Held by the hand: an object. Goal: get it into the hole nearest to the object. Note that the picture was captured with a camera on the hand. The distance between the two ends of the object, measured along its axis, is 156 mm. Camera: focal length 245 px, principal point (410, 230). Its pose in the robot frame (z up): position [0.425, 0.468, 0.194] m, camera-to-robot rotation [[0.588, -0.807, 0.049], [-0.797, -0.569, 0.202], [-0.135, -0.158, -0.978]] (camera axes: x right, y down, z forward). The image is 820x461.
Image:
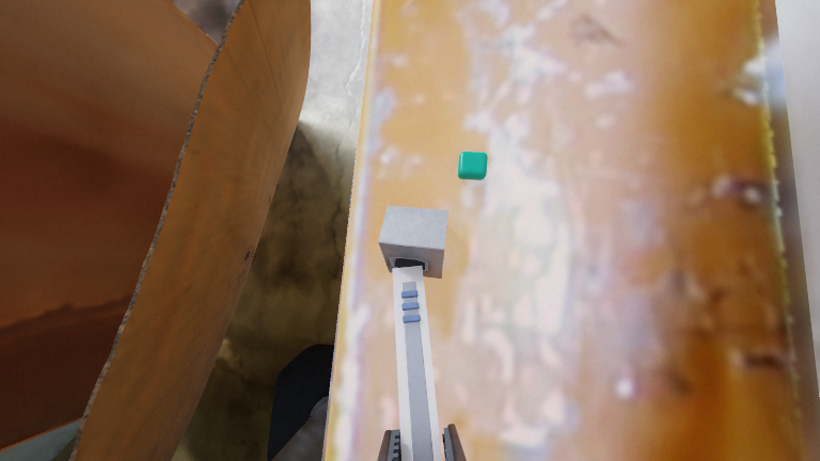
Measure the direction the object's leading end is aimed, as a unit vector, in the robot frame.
[0.65, 0.65, -0.39]
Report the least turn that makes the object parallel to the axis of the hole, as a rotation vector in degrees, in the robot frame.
[-5, -3, -13]
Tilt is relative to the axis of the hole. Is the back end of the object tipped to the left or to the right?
right
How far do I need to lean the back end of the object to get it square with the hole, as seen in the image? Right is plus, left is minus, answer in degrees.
-13.6°
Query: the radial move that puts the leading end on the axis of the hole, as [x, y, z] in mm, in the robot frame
[0.9, 0.0, 1.7]
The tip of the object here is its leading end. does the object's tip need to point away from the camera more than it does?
no
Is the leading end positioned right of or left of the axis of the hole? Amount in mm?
left, 0.2 mm
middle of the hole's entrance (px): (408, 264)
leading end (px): (407, 270)
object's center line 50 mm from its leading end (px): (414, 355)
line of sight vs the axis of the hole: 66.3 degrees
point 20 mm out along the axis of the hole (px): (403, 294)
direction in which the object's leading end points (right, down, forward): [-0.08, -0.84, 0.54]
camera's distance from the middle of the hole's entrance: 16.1 cm
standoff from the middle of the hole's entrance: 3.3 mm
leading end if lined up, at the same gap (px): (408, 269)
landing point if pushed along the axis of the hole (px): (408, 265)
